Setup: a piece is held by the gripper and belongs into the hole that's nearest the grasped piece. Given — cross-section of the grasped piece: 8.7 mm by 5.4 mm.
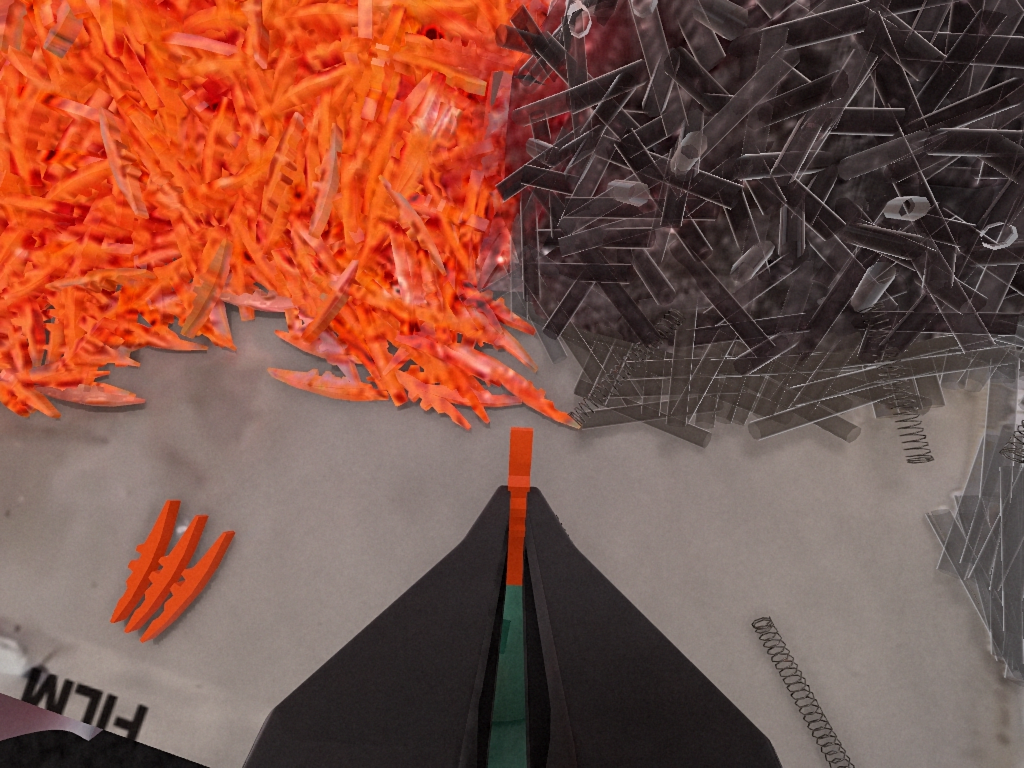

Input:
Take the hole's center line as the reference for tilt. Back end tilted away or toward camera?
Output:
toward

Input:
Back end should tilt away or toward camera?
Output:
away

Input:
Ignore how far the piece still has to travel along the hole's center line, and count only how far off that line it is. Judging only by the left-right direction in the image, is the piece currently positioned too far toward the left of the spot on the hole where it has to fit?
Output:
No

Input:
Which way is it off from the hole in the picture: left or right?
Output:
Right

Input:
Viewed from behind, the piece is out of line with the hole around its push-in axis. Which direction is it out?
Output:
Counterclockwise

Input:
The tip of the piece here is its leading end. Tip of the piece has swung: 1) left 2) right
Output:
2

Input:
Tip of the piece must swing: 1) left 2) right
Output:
1

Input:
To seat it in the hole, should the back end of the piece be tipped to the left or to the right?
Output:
right

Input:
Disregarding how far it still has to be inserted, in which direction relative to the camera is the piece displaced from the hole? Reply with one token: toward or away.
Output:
away

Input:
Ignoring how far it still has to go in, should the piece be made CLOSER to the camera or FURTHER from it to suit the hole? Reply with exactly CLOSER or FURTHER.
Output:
CLOSER

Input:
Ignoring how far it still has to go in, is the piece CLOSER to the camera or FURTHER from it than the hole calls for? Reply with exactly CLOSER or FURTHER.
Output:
FURTHER
